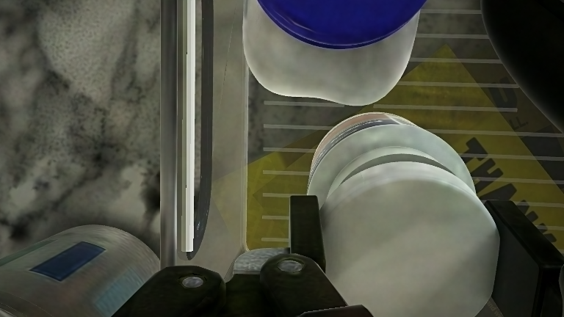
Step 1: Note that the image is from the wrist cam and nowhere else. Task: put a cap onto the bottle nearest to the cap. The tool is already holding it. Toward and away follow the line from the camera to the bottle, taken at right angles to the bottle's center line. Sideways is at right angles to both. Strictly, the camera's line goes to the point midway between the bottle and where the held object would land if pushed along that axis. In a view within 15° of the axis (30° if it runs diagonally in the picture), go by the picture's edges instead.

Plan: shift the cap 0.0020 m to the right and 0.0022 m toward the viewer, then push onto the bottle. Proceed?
No. Swing the cap's rear end 11 degrees toward the viewer, pivoting on its leading end. Then make that move, and push it straight on.
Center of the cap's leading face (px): [399, 245]
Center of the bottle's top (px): [400, 228]
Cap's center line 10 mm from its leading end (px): [406, 264]
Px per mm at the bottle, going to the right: 3.7
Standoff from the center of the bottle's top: 0.0067 m
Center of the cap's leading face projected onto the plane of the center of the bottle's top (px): [396, 238]
